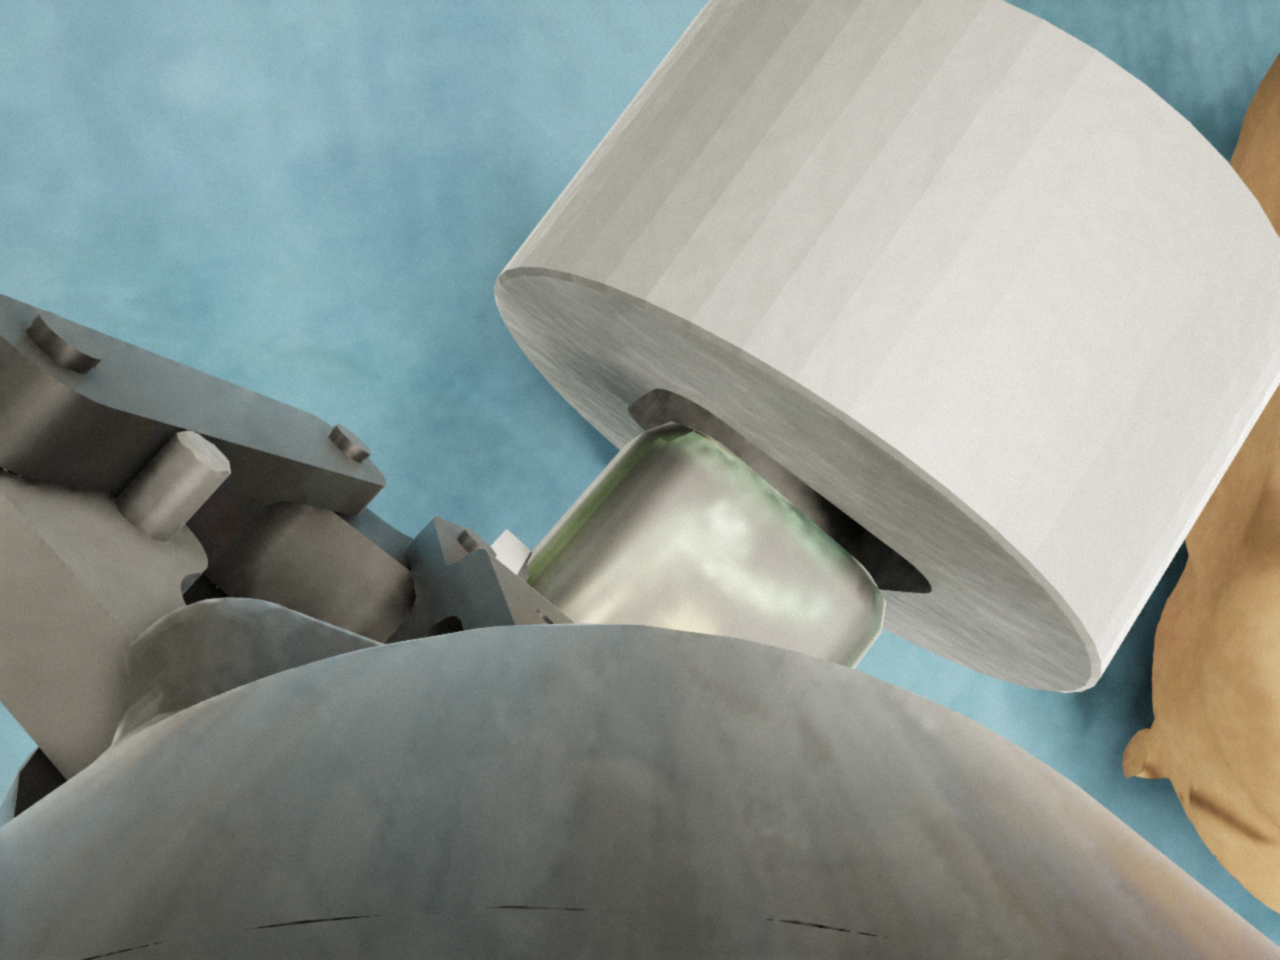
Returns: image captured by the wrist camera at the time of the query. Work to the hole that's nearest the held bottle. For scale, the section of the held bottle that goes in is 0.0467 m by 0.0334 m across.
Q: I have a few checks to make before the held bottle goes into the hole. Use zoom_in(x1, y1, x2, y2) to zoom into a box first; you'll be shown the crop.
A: zoom_in(610, 260, 1160, 810)
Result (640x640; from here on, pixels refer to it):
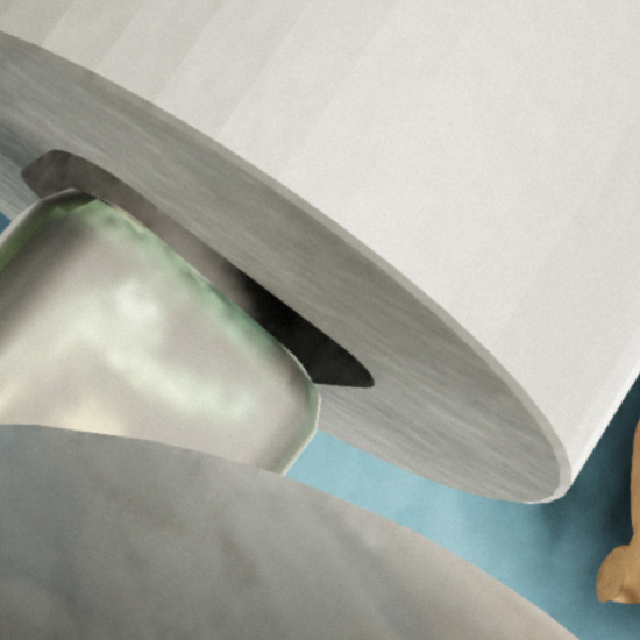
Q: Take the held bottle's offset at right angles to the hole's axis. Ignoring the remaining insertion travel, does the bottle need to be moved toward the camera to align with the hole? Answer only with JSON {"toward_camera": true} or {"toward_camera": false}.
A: {"toward_camera": false}
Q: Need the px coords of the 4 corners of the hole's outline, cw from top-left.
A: [10, 176], [67, 138], [401, 391], [283, 380]
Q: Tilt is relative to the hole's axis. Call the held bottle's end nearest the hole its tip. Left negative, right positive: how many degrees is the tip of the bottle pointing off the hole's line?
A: 4°
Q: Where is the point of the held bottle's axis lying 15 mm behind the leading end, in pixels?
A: [111, 379]
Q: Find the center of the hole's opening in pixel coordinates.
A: [188, 274]
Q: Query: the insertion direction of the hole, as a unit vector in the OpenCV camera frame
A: [0.57, -0.81, 0.16]
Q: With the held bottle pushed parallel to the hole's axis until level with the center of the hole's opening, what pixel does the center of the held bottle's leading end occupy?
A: [195, 272]
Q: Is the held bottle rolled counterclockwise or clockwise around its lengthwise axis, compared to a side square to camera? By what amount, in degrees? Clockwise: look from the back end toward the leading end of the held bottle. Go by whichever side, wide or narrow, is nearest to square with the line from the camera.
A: 10° clockwise
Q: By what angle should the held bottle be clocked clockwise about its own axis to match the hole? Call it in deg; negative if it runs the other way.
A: 2
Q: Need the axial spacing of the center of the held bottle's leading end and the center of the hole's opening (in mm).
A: 3.4
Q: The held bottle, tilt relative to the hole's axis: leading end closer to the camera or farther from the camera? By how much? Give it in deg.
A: 1° farther
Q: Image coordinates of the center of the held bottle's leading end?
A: [181, 292]
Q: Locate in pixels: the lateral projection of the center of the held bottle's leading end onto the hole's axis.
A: [175, 294]
